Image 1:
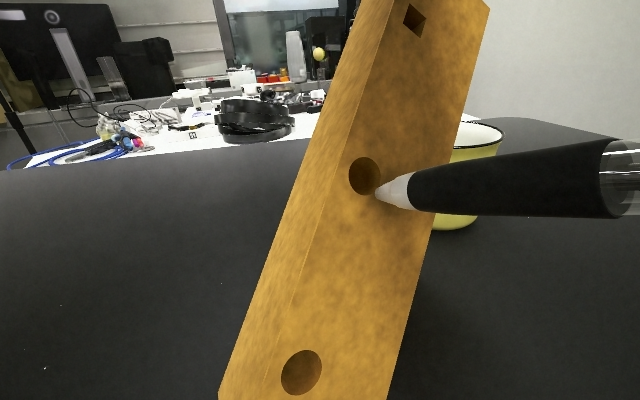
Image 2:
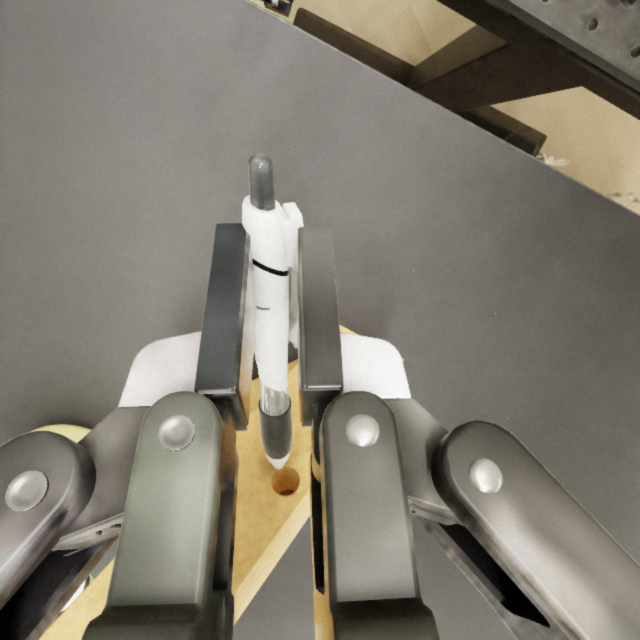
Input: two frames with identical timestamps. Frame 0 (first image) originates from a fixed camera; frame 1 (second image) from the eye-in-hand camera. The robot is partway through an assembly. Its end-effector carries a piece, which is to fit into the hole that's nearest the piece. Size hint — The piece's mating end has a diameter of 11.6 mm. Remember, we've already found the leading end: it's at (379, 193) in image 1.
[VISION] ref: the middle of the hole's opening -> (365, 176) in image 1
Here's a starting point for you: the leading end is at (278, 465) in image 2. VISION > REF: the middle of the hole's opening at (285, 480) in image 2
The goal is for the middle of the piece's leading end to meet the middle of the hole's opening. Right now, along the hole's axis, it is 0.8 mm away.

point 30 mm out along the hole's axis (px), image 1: (446, 163)
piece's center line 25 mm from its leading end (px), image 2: (277, 439)
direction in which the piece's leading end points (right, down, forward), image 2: [-0.05, 0.67, 0.74]
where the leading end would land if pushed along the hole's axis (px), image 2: (278, 465)
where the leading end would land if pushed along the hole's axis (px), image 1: (377, 193)

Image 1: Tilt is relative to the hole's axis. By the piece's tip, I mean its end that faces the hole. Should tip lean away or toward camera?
toward

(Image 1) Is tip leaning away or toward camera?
away

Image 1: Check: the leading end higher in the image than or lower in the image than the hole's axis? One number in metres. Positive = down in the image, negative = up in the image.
0.0060

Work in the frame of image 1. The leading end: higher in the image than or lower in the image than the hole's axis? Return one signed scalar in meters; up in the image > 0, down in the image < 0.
-0.0060

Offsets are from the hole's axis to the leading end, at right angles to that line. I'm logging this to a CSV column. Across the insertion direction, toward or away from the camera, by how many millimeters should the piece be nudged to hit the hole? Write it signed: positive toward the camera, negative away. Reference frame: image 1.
4.3

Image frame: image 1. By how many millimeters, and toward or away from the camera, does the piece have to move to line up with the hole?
4.3 mm toward the camera.

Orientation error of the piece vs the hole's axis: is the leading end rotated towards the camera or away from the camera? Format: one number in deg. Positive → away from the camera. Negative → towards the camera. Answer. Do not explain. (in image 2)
1
